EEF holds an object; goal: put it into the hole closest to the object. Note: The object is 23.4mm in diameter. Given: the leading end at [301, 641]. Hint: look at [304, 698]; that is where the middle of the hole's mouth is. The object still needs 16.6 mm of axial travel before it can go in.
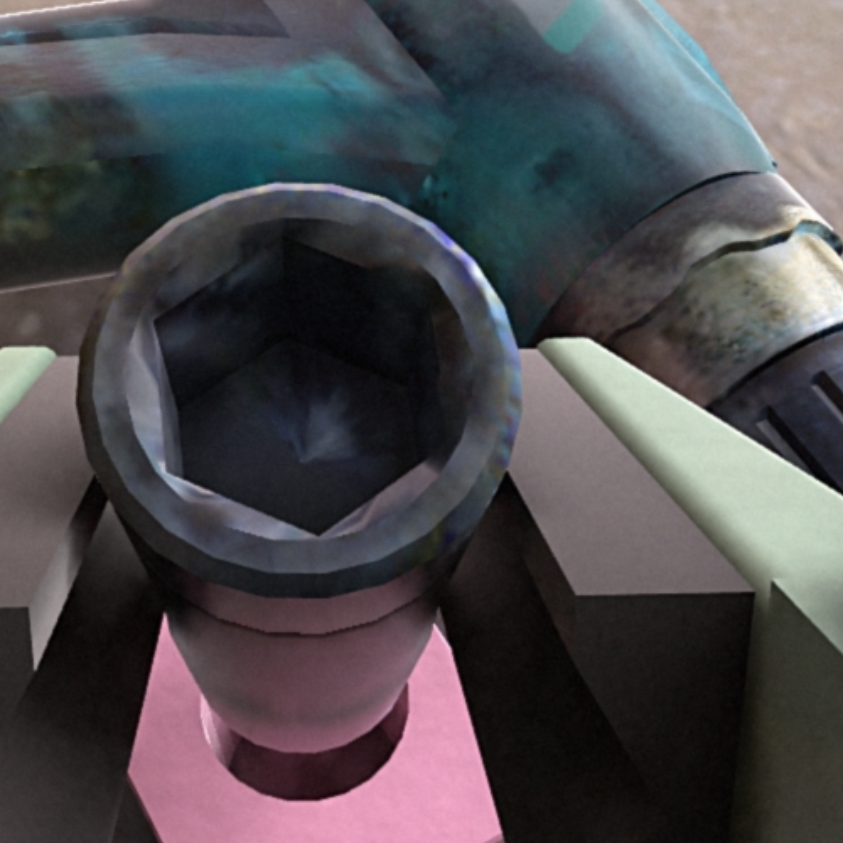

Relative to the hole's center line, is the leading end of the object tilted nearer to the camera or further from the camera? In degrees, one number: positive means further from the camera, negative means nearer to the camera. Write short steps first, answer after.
If it were straight, the object would be seen about 23° from end-on
It's seen about 10° from end-on
Its back end leans 23 - 10 = 13° nearer to the camera, so its leading end points further from the camera
Final answer: +13

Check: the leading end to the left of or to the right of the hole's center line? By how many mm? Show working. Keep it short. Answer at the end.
Leading end at [301, 641], hole at [304, 698]
Gap along the axis ≈ 16.6 mm
Pushed straight in, it lands at [308, 698]
Its miss has a component of 3.6 px to the right
Scale that way ≈ 8.53 px/mm
Offset = 3.6 / 8.53 = 0.4 mm
Final answer: right, 0.4 mm

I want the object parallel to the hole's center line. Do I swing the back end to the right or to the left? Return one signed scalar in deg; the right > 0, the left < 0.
-1

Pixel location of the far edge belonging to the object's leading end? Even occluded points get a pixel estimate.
[289, 535]

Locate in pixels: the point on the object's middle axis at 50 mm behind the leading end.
[300, 512]

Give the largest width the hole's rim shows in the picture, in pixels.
210 px

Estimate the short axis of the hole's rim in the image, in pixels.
197 px

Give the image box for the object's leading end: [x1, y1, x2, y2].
[190, 535, 412, 754]

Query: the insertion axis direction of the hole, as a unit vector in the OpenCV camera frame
[0.03, 0.49, 0.87]

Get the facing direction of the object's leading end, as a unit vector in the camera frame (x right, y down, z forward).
[-0.02, 0.28, 0.96]

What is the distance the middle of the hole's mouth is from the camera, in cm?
15.0 cm

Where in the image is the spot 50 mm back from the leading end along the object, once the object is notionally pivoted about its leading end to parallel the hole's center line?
[269, 363]
